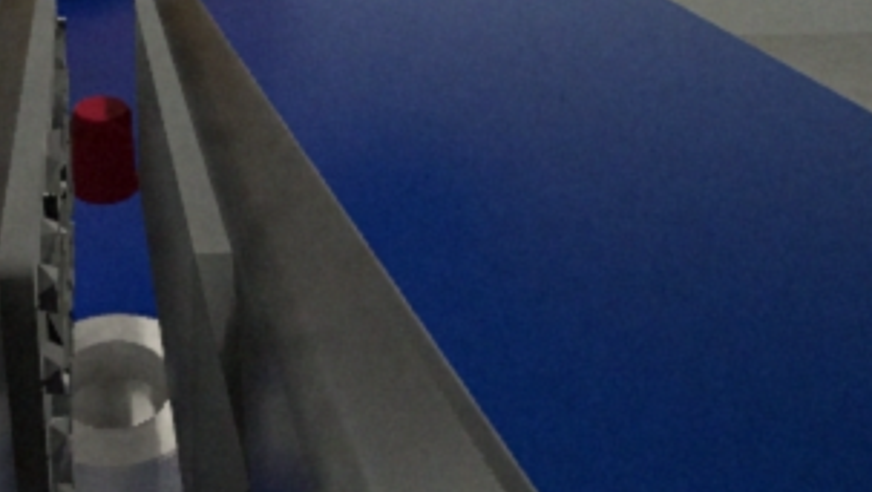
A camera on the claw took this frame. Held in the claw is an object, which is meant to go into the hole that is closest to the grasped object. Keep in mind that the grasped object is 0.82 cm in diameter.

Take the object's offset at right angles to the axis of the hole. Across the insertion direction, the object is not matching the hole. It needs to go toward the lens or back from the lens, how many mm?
Toward the lens, 6 mm.
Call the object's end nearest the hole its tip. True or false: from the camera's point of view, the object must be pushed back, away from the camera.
False
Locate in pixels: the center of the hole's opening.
(113, 381)
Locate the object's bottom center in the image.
(104, 184)
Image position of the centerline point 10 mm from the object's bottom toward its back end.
(101, 107)
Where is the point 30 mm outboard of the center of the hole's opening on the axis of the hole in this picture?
(99, 157)
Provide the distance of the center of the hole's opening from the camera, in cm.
10.3 cm
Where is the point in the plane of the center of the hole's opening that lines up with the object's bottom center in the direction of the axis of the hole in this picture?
(114, 343)
